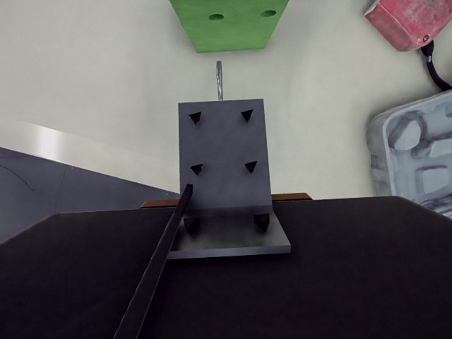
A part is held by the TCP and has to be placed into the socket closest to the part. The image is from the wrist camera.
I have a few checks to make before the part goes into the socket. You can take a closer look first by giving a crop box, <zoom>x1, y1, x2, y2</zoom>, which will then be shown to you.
<zoom>150, 0, 280, 130</zoom>
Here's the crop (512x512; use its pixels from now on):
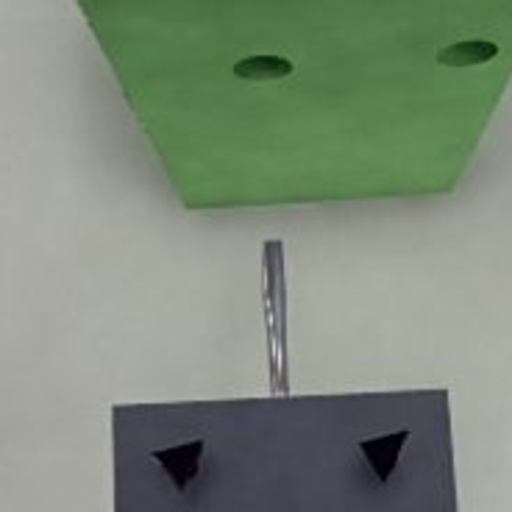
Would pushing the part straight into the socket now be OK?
Not yet. Swing the part's tail end 2° to the near side, pivoting on its leading end. Then slide it straight in.
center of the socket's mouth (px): (262, 68)
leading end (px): (271, 240)
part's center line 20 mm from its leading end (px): (279, 376)
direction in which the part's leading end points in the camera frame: [-0.05, -0.96, -0.28]
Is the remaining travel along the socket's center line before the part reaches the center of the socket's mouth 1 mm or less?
no
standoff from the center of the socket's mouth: 0.0233 m
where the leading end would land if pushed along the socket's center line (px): (261, 68)
